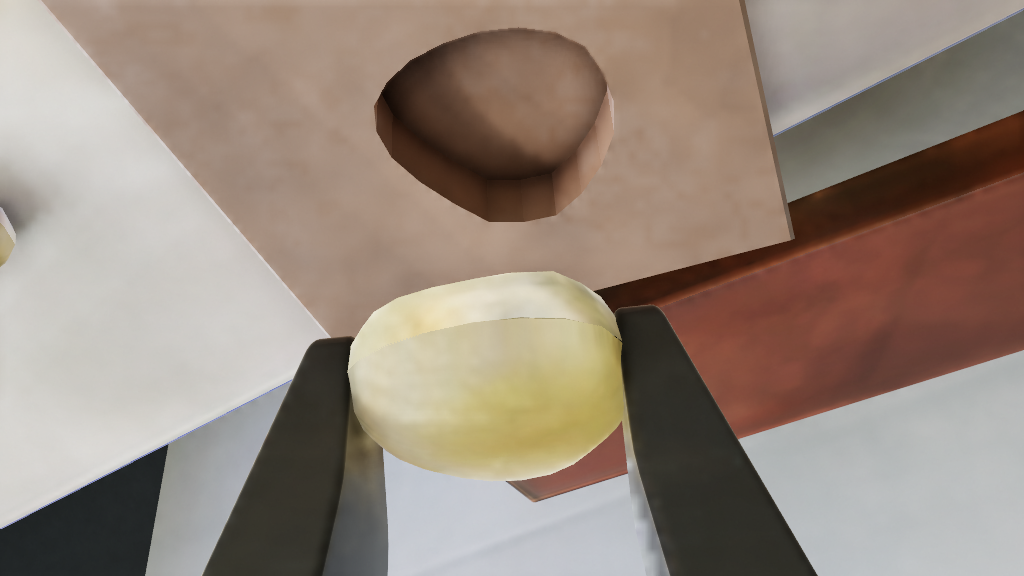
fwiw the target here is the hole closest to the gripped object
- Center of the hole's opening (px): (504, 135)
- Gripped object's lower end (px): (500, 331)
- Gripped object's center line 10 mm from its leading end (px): (508, 434)
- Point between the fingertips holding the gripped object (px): (472, 347)
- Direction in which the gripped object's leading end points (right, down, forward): [-0.08, -0.89, 0.46]
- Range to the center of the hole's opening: 11.9 cm
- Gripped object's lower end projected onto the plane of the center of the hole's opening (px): (487, 108)
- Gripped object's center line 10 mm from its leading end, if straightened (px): (505, 424)
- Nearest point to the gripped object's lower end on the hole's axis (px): (519, 356)

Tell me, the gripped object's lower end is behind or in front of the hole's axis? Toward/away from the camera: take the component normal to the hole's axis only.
In front

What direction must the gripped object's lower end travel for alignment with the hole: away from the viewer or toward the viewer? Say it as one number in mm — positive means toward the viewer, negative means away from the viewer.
-4

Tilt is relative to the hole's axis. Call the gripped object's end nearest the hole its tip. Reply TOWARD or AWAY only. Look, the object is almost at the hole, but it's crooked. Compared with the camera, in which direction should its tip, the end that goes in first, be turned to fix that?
AWAY

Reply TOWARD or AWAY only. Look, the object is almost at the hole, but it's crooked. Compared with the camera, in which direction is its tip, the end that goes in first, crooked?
TOWARD

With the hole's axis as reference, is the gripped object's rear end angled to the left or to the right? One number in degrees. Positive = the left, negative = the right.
-1
